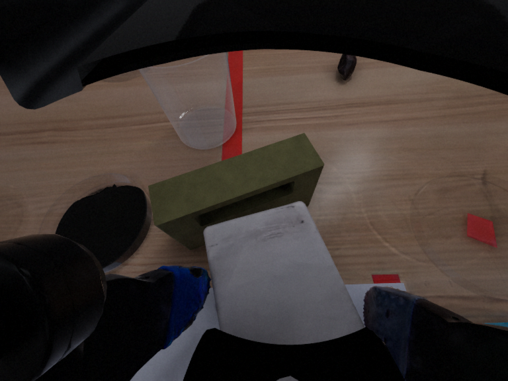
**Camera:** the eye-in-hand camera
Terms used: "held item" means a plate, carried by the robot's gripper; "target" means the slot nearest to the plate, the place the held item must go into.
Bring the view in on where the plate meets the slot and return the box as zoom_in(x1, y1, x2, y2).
zoom_in(120, 141, 360, 381)
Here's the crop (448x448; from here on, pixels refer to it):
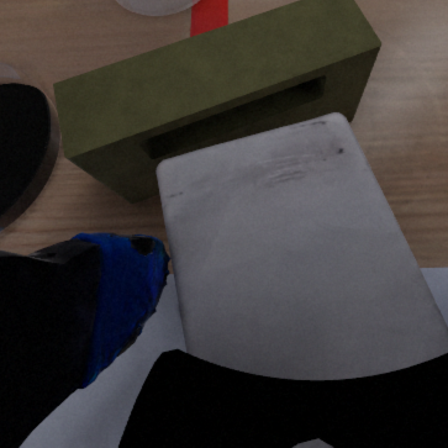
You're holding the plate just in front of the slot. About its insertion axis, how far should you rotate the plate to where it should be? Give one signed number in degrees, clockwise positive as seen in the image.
-3°
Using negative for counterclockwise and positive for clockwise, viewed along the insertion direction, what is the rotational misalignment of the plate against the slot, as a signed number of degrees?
+3°
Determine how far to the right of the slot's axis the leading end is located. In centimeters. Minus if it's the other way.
0.18
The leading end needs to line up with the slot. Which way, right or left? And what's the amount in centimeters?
0.18 cm left
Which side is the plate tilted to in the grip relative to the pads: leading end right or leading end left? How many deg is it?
23 degrees left
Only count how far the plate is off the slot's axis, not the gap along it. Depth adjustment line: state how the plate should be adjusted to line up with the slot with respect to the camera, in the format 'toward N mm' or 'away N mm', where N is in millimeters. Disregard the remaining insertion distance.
away 4.7 mm
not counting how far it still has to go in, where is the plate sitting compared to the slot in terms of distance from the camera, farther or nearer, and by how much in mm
nearer, 4.7 mm
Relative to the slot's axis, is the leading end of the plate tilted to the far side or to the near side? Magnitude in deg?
6 degrees to the far side
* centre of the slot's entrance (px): (236, 118)
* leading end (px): (251, 141)
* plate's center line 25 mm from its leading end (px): (275, 214)
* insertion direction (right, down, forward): [-0.35, -0.82, 0.45]
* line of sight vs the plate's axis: 63 degrees
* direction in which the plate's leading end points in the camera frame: [-0.27, -0.79, 0.55]
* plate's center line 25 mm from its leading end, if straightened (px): (280, 214)
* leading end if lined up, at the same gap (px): (248, 148)
